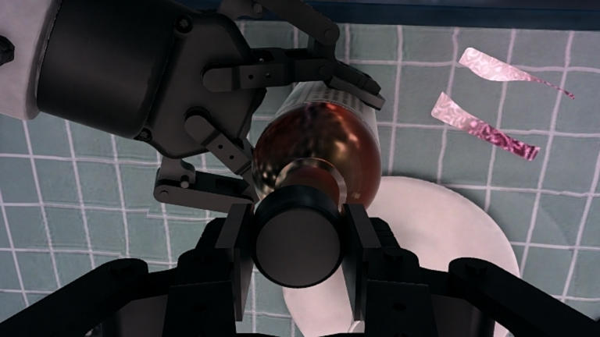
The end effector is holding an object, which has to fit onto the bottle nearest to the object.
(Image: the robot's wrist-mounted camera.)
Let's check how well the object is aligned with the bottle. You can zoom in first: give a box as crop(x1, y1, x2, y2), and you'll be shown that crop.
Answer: crop(180, 70, 380, 270)
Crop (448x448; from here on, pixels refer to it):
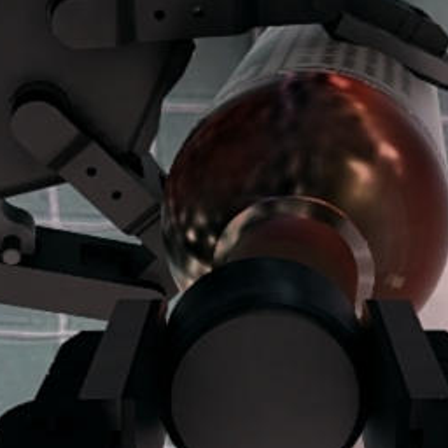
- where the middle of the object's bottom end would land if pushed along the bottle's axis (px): (280, 285)

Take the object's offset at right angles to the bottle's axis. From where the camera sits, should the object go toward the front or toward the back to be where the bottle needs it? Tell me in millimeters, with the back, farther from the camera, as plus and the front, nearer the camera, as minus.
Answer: +3.8 mm

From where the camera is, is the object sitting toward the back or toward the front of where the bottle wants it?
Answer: front

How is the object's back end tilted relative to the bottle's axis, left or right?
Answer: right
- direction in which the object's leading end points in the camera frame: [-0.02, -0.31, 0.95]
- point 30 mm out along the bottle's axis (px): (263, 388)
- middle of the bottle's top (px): (284, 306)
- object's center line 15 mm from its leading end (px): (264, 395)

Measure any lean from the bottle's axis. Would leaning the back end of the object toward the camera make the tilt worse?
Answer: Yes

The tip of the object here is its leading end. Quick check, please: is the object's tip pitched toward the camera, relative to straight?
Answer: No
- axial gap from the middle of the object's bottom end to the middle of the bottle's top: 25.0 mm
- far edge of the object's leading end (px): (241, 436)
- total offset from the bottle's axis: 4.1 mm
